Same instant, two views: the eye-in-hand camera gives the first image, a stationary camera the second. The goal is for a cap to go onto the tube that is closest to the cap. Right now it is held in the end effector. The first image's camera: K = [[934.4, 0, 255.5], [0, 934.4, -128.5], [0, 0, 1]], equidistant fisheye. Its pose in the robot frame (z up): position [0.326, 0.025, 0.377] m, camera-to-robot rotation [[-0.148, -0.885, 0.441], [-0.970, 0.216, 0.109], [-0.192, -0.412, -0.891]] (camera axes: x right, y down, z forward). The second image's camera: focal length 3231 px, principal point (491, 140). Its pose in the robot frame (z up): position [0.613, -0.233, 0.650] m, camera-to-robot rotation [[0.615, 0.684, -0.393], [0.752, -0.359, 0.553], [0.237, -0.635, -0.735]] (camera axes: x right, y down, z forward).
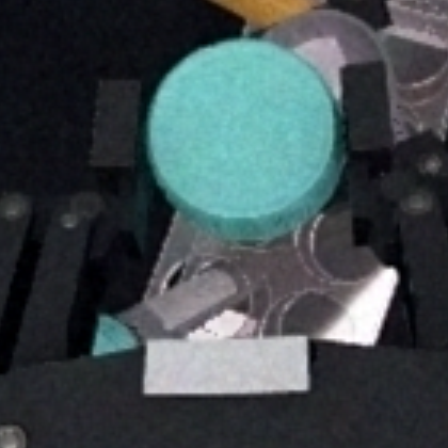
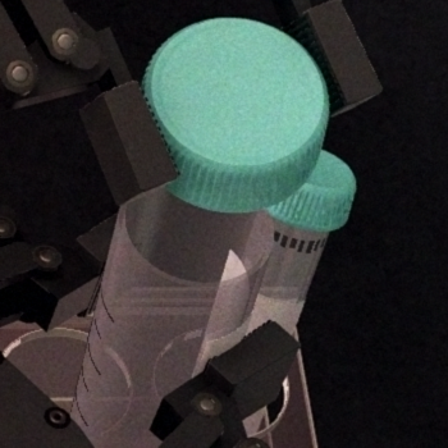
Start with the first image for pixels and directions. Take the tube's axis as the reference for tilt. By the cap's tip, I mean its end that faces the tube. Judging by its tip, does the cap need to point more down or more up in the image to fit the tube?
up

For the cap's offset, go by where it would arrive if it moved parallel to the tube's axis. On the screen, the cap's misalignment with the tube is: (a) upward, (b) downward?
(b) downward

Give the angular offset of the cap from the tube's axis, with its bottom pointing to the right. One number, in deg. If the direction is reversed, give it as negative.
-6.2

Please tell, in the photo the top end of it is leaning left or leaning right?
right
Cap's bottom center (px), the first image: (248, 148)
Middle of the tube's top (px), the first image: (318, 80)
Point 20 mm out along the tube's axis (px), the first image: (302, 56)
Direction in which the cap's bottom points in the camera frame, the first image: [0.08, 0.52, 0.85]
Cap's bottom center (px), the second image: (227, 131)
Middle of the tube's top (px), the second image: (197, 224)
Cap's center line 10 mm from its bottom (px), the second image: (235, 102)
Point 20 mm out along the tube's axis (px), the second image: (216, 153)
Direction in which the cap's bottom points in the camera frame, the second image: [-0.20, 0.52, 0.83]
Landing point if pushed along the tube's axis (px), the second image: (221, 152)
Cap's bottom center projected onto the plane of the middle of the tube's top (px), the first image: (255, 152)
